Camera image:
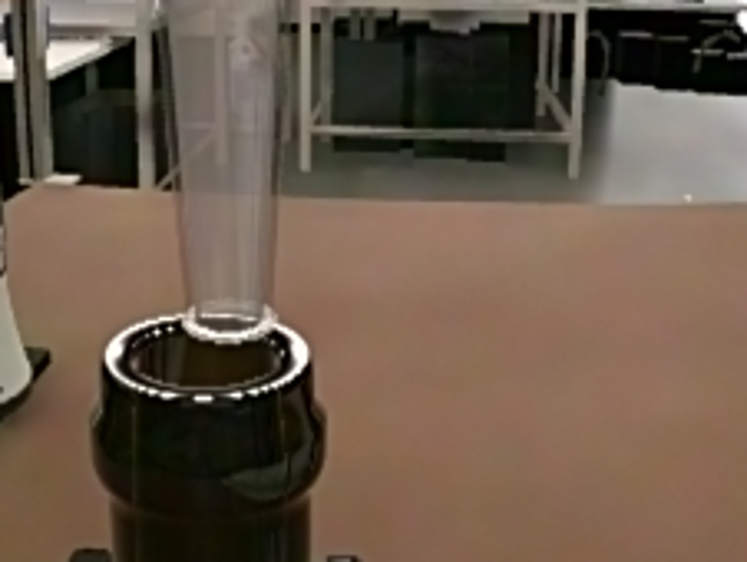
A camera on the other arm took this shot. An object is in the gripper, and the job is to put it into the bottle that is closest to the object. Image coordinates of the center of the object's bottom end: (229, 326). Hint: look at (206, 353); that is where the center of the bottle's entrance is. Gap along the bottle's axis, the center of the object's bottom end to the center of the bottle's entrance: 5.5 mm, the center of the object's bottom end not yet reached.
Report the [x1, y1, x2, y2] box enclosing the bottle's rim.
[131, 325, 280, 385]
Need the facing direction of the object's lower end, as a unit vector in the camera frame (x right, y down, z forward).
[0.00, 0.99, 0.17]
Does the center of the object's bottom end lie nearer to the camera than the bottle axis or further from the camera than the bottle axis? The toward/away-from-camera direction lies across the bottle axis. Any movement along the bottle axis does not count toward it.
Nearer
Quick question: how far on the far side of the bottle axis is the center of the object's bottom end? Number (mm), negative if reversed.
-4
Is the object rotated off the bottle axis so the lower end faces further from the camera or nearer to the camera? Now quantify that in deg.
0°
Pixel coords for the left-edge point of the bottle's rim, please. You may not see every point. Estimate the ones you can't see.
(131, 354)
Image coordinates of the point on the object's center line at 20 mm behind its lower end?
(225, 177)
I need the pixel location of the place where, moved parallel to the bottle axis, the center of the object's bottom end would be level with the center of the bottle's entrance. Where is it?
(230, 364)
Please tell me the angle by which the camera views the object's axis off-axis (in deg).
67
